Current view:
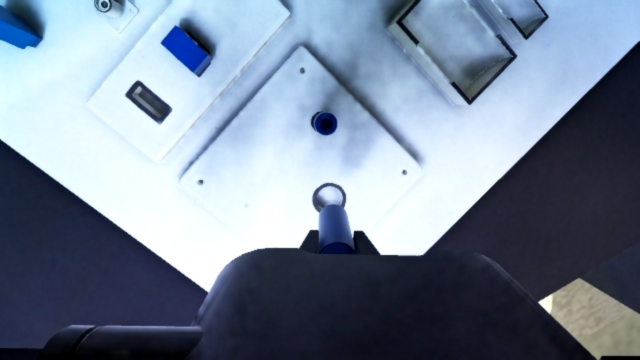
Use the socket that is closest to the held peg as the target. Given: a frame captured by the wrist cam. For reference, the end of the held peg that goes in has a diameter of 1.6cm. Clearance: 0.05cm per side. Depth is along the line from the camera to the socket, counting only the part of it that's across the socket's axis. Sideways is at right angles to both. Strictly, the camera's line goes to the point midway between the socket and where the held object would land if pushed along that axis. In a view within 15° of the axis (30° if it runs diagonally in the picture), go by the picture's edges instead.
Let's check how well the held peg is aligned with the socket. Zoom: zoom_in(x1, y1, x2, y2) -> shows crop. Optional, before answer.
zoom_in(280, 190, 380, 290)
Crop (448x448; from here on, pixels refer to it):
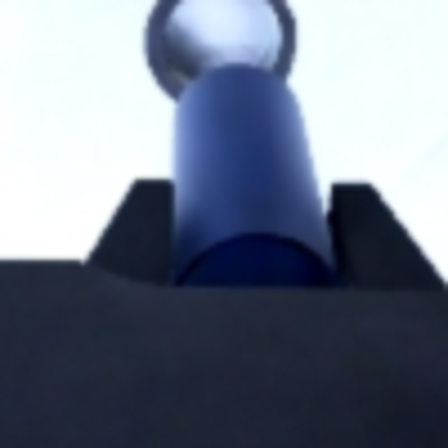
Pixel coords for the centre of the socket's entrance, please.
[222, 42]
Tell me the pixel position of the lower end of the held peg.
[238, 125]
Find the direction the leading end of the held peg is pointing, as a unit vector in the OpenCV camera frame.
[0.00, -0.25, 0.97]
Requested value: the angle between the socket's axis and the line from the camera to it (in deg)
18 deg
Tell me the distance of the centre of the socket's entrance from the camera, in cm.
23.0 cm
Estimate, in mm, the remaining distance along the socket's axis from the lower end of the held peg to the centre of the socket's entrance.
35 mm
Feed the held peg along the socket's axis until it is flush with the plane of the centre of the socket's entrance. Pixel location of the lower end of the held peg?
[202, 44]
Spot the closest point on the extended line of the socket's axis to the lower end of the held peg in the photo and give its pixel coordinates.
[262, 122]
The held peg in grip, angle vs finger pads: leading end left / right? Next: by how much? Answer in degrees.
0 deg
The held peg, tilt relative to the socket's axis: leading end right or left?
right
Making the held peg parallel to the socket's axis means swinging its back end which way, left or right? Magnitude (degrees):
right, 7 deg
